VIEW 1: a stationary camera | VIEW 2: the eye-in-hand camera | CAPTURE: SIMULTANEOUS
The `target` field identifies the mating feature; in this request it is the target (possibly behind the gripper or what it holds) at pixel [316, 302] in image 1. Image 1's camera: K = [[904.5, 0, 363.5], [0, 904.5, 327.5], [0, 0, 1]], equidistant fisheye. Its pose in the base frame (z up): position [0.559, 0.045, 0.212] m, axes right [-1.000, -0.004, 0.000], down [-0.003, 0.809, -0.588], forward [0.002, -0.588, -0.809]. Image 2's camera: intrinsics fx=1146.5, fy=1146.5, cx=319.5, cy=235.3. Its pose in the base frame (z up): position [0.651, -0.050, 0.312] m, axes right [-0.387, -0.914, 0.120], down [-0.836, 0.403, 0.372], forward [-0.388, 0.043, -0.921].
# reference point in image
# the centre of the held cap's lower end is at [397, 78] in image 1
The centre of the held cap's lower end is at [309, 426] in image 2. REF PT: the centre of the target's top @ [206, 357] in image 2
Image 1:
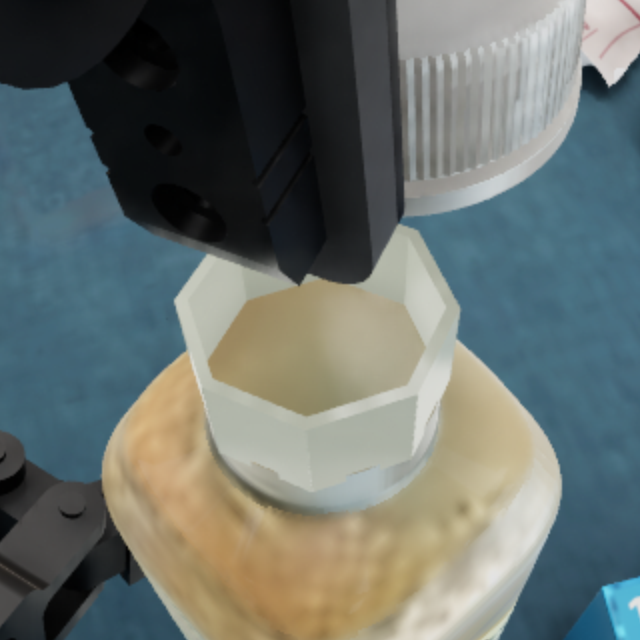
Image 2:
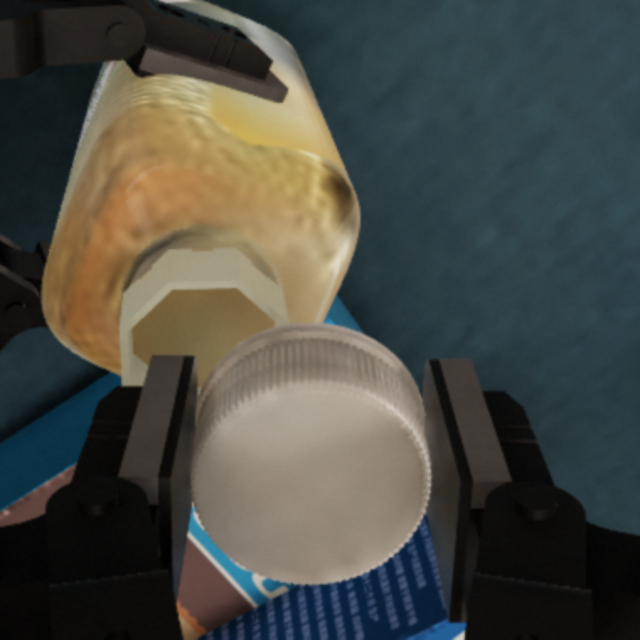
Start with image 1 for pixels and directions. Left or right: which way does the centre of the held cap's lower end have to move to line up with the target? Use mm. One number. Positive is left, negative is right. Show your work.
Leading end at [397, 78], target at [316, 302]
Gap along the axis ≈ 20.2 mm
Pushed straight on, it lands at [392, 212]
Its miss has a component of 77.7 px right
Scale that way ≈ 8.84 px/mm
Offset = 77.7 / 8.84 = 8.8 mm
Answer: 8.8
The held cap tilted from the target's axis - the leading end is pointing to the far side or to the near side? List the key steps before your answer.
If it were straight, the held cap would be seen about 52° from end-on
It's seen about 47° from end-on
Its back end leans 52 - 47 = 5° to the near side, so its leading end points to the far side
Answer: Far side
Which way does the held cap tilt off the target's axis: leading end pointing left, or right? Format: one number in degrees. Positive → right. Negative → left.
3
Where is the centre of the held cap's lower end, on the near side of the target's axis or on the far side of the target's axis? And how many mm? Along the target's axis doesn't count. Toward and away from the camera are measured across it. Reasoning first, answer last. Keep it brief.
Image 1: leading end at [397, 78], target at [316, 302]
Image 2: leading end at [309, 426], target at [206, 357]
Let g be the gap along the axis, d the offset away from image 1's camera, and s the offset to the right in image 1
s ≈ 8.8 mm
In image 1 it looks 22.2 mm out along the axis: 0.61 g + 0.79 d - 0.06 s = 22.2
In image 2 it looks 12.1 mm out along the axis: 0.47 g - 0.34 d + 0.81 s = 12.1
Solving: g = 20.1 mm, d = 13.2 mm
Answer: 13.2 mm to the far side
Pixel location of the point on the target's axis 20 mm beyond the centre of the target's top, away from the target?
[307, 169]
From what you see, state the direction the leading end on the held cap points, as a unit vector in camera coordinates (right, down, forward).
[0.06, 0.52, 0.85]
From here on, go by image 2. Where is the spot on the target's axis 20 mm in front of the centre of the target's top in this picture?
[210, 417]
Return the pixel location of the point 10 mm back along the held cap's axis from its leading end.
[310, 459]
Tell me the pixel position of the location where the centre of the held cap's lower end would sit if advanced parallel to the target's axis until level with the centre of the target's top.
[296, 366]
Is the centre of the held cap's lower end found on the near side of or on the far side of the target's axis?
Far side
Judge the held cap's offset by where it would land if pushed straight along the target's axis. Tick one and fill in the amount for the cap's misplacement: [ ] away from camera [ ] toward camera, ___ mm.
Away from camera, 4.2 mm
